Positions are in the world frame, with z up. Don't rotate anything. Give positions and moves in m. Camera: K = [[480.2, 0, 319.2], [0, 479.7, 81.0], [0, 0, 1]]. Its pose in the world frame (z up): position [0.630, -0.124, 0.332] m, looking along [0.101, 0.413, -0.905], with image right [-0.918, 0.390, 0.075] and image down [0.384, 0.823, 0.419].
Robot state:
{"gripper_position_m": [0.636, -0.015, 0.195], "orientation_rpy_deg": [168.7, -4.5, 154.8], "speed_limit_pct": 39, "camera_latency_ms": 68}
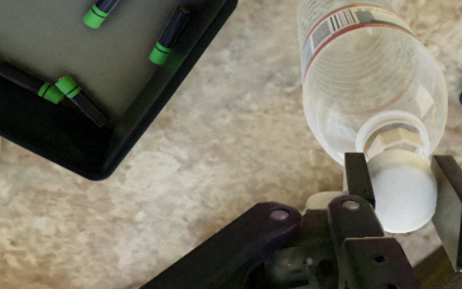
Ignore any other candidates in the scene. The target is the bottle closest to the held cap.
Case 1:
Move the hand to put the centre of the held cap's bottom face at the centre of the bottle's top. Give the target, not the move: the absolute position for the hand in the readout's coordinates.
[0.632, -0.018, 0.189]
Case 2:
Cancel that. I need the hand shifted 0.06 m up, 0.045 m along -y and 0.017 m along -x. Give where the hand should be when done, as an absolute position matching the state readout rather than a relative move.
[0.619, -0.060, 0.255]
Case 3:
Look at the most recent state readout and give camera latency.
68 ms
